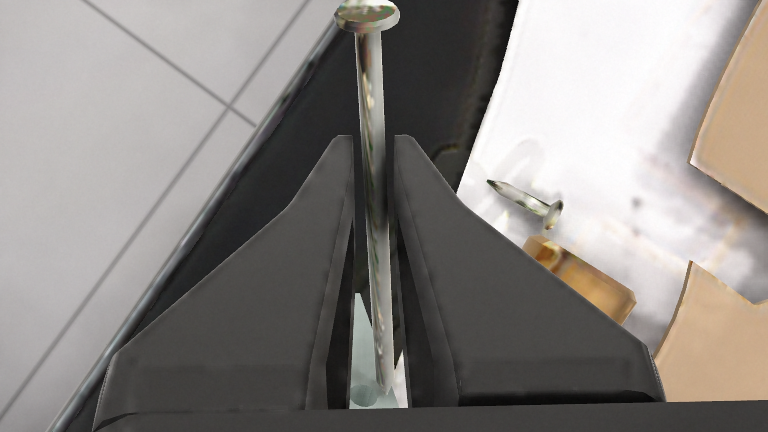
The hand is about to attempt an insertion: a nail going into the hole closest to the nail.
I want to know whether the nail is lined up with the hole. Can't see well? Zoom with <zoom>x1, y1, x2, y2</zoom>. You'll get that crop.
<zoom>340, 292, 480, 432</zoom>
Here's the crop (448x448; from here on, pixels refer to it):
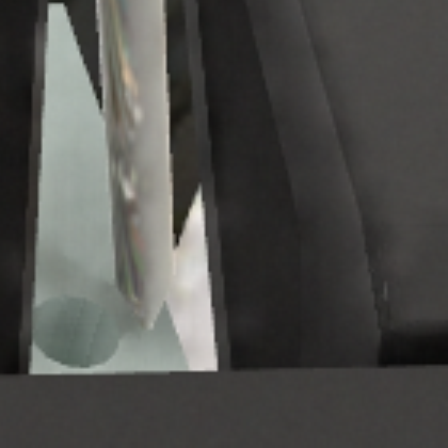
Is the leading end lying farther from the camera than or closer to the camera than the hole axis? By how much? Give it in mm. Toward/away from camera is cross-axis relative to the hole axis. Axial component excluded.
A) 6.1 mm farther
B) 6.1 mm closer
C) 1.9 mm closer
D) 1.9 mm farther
D
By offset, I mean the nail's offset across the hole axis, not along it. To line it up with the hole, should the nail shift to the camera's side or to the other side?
the camera's side
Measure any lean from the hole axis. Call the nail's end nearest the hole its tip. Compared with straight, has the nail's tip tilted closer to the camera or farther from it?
Farther from the camera.
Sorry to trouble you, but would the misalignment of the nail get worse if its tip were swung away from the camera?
Yes
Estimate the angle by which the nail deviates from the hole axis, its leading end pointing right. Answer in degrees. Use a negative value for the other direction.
+14
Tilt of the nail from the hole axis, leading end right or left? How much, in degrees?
14° right
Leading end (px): (146, 325)
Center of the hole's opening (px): (74, 331)
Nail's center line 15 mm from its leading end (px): (138, 168)
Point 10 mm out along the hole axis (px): (105, 228)
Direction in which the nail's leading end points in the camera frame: [0.03, 0.79, 0.62]
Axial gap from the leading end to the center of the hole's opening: 0.6 mm
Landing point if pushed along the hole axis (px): (144, 331)
